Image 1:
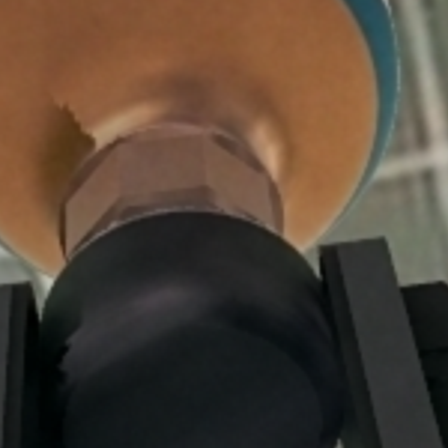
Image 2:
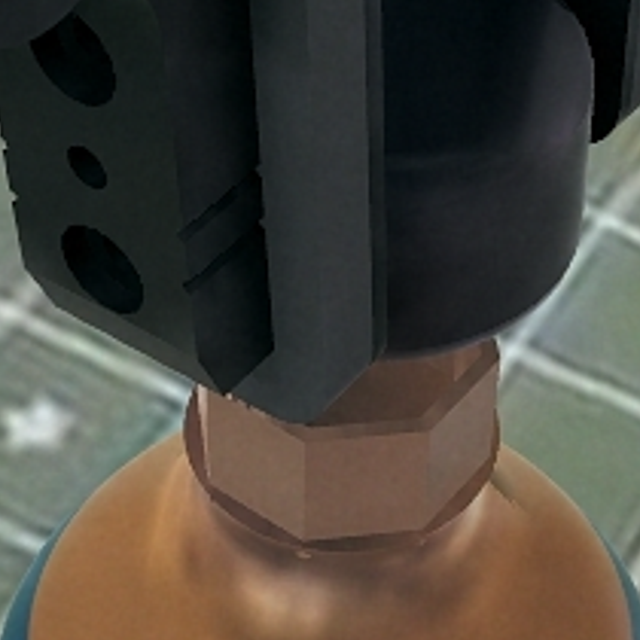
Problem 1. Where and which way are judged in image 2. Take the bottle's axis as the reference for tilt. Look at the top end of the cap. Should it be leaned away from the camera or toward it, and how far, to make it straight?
Toward the camera, 3 degrees
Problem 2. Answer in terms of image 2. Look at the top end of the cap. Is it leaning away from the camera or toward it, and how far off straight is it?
Away from the camera, 3 degrees
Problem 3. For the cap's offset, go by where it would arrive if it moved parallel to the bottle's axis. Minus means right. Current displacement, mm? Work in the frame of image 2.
-2.1 mm
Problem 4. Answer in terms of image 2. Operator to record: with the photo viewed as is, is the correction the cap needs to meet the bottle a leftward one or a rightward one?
Leftward
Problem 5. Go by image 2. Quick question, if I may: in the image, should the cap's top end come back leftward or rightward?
It should come back 3° rightward.
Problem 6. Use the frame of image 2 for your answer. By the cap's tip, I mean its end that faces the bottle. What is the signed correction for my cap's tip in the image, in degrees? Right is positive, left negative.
-3°
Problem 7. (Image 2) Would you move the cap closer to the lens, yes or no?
No
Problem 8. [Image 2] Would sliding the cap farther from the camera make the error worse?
No
